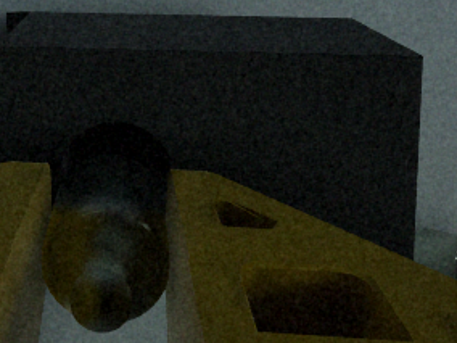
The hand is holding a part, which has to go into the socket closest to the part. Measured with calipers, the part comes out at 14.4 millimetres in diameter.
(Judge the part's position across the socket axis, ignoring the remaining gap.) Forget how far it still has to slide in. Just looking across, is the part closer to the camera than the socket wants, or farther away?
farther away
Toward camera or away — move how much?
3 mm toward the camera.
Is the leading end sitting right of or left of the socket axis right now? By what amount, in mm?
0 mm
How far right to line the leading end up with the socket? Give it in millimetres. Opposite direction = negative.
0
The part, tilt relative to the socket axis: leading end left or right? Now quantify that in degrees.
right, 1°
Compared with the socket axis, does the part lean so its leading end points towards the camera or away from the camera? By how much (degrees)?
towards, 5°
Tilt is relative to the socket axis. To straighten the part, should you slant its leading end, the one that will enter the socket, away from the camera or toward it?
away
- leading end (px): (111, 205)
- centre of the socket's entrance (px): (116, 177)
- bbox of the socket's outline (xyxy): [59, 122, 173, 233]
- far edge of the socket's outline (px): (112, 233)
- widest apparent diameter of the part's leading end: 112 px
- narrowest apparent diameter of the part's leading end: 104 px
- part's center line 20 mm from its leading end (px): (101, 292)
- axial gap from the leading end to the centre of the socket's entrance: 3 mm
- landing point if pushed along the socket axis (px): (112, 196)
